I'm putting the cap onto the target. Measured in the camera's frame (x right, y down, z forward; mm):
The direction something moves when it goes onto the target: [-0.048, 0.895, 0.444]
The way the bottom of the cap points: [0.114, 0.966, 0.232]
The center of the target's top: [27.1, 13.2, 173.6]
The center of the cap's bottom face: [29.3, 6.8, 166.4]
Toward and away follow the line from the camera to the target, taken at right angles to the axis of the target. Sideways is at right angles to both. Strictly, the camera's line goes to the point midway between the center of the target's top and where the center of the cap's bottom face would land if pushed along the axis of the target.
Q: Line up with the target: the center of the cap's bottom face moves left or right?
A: Left
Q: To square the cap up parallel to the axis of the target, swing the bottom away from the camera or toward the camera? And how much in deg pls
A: 11 degrees away
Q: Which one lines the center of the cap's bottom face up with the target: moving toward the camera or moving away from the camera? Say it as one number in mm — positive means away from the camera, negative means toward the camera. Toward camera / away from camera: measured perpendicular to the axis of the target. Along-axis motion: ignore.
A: 3.2
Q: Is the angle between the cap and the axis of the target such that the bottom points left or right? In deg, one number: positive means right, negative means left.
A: 12
